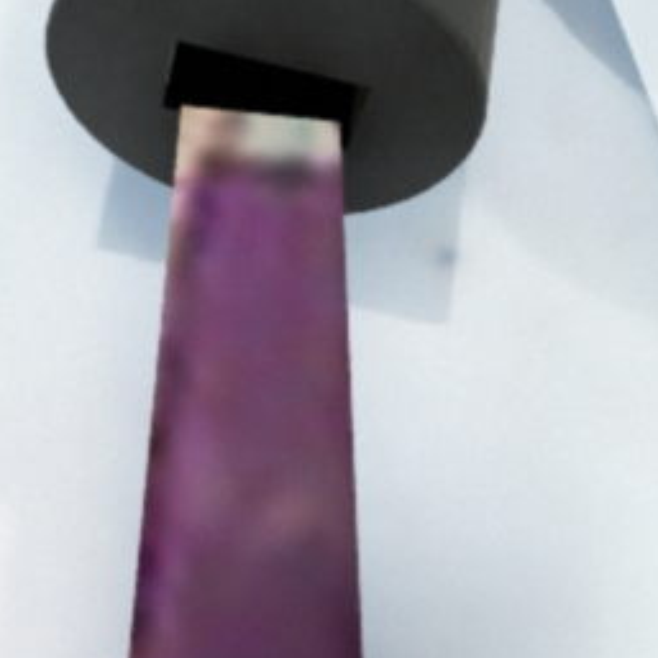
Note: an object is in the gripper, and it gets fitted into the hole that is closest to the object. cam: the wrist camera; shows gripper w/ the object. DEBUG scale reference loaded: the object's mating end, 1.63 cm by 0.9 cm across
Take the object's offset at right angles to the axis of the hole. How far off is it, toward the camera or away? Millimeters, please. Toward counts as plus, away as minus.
-3 mm
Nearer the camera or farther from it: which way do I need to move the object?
Nearer the camera.
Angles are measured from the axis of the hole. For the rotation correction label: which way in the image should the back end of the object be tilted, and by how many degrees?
Left, 8°
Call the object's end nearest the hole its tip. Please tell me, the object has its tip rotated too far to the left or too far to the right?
Too far to the left.
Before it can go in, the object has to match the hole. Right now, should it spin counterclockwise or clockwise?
clockwise
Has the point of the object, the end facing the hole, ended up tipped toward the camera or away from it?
Away from it
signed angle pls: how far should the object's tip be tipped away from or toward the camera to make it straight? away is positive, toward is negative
-2°
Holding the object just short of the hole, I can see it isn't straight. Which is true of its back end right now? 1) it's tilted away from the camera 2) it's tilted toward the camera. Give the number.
2
